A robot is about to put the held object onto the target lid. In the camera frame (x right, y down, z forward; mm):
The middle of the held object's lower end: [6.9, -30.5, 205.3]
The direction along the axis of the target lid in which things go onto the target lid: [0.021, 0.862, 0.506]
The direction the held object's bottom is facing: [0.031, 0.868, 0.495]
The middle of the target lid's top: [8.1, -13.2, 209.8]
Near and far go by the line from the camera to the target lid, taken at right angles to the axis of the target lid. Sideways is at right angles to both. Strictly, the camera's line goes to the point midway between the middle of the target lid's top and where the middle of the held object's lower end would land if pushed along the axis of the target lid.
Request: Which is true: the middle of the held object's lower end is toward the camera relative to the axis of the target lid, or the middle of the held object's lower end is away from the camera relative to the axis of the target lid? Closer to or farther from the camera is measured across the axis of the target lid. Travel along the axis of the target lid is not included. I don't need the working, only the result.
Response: Away
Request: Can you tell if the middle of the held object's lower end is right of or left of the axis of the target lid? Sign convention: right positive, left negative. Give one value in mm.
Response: -1.0
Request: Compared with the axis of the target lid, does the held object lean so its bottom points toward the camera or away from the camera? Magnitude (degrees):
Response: Toward, 0.7 deg
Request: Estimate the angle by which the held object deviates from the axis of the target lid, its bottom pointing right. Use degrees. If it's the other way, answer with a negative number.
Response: 0.6
